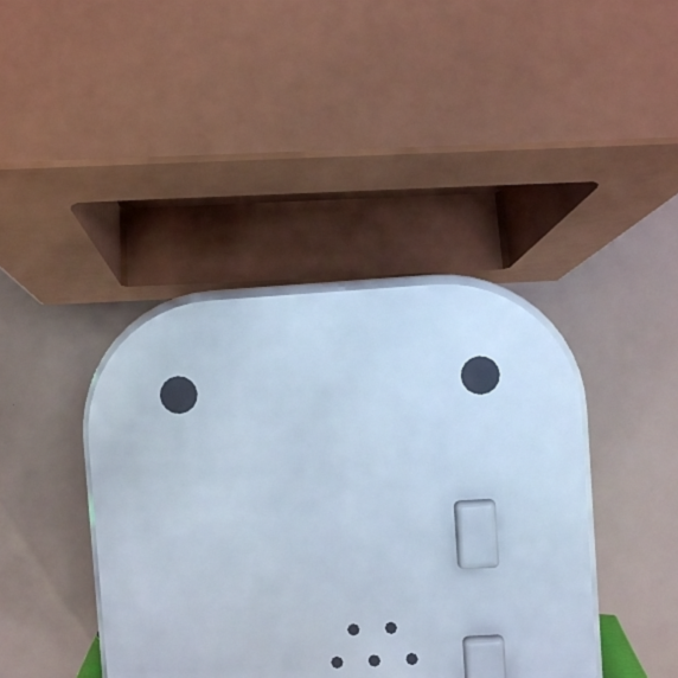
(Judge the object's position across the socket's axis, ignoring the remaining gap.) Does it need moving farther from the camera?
No.
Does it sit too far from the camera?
Yes.
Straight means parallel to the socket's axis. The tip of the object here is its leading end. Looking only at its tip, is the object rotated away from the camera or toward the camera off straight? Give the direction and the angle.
Toward the camera, 13°
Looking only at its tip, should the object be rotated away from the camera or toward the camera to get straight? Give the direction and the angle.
Away from the camera, 13°
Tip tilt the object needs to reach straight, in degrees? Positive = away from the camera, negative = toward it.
+13°
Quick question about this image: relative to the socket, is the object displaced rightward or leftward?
It's displaced leftward.
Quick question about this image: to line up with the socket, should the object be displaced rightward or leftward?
It should be displaced rightward.
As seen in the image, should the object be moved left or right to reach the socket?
Right
